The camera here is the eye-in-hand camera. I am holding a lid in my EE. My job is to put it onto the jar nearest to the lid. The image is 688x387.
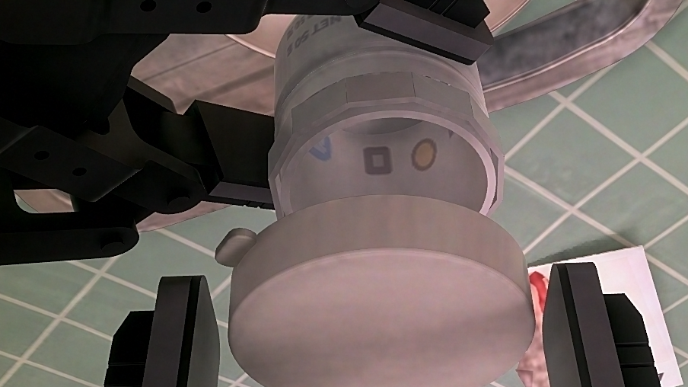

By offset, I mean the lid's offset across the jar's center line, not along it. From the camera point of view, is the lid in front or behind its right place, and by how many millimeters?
In front, 11.8 mm
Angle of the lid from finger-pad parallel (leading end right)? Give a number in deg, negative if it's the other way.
0
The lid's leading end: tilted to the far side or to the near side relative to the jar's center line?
near side
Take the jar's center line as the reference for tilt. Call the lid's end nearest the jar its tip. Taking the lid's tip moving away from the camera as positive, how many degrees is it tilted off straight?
-6°
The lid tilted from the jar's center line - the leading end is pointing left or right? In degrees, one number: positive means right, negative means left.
2
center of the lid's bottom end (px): x=371, y=284
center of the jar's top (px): x=389, y=195
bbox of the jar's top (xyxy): [280, 112, 495, 266]
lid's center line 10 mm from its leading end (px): x=373, y=332
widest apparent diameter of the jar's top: 217 px
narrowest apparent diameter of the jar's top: 153 px
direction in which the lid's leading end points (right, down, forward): [-0.08, -0.82, 0.57]
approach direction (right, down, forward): [-0.11, -0.76, 0.65]
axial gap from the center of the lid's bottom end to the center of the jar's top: 34.2 mm
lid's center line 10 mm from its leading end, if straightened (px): x=375, y=329
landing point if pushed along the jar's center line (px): x=362, y=155
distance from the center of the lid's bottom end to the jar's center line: 12.8 mm
